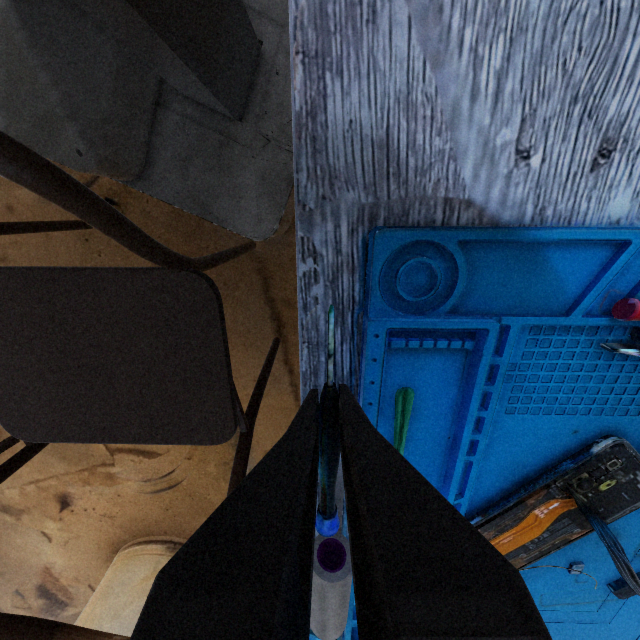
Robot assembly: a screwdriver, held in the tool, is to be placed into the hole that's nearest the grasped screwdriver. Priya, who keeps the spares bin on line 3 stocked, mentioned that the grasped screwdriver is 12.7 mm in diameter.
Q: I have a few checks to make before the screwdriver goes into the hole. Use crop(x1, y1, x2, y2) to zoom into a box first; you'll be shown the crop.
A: crop(240, 480, 400, 640)
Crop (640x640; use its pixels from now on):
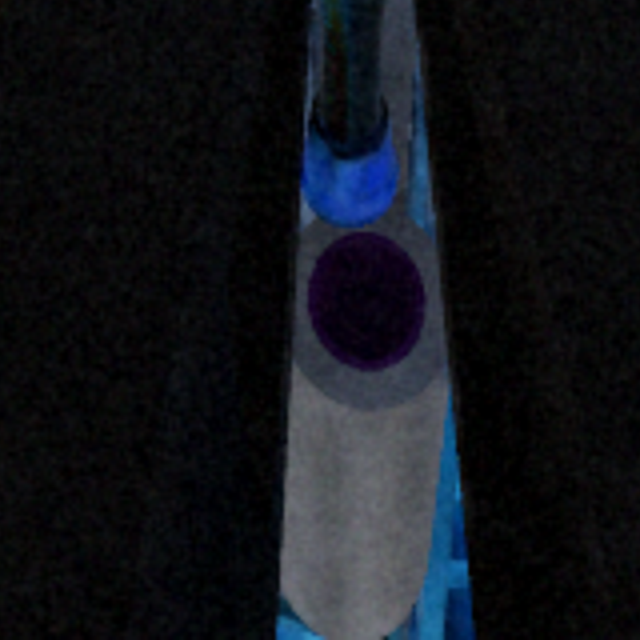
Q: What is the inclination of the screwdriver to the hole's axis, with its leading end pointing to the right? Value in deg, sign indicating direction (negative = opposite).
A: 1
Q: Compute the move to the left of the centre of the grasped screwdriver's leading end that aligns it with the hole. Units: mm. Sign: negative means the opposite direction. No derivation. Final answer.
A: -3.4
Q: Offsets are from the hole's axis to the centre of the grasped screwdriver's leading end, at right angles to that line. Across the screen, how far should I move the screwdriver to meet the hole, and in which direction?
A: 3.4 mm to the right
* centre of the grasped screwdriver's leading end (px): (348, 177)
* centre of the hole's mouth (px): (366, 297)
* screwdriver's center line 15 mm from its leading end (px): (349, 97)
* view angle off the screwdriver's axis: 32°
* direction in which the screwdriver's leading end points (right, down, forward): [0.00, 0.93, 0.36]
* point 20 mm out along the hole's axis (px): (373, 202)
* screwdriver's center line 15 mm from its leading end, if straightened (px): (352, 97)
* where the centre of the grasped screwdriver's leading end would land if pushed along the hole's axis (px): (341, 293)
